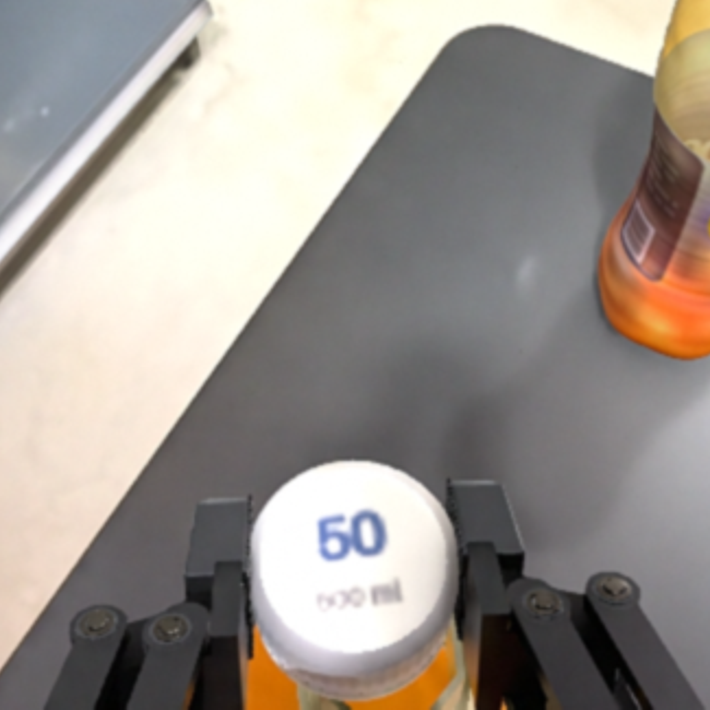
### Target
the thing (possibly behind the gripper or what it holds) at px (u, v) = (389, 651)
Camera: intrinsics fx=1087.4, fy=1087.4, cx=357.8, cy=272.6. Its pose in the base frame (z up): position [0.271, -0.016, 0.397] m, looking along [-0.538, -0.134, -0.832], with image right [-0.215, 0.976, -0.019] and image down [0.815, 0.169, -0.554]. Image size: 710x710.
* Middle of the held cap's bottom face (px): [353, 597]
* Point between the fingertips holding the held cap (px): [349, 521]
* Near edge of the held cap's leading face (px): [355, 701]
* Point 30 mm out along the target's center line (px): [390, 597]
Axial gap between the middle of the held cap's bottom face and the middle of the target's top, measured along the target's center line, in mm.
Unclear from nearly end-on: probably 0 to 16 mm. A look from the side would help.
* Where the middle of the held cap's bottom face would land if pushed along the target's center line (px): [355, 617]
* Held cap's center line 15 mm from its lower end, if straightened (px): [351, 567]
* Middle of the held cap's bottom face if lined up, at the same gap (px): [389, 632]
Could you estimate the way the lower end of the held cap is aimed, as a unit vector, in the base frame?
[-0.01, -0.02, -1.00]
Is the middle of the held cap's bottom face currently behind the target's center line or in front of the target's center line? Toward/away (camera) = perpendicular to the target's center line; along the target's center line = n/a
Behind
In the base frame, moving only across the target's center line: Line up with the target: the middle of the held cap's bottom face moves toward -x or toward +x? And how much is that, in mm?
4.3 mm +x
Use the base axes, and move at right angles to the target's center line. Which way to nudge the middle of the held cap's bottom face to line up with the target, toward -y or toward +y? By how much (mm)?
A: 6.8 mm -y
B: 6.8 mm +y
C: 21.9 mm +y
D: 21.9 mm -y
B
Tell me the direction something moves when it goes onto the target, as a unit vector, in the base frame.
[0.00, 0.00, -1.00]
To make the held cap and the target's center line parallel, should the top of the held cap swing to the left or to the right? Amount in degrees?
1 deg left
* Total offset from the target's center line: 8.1 mm
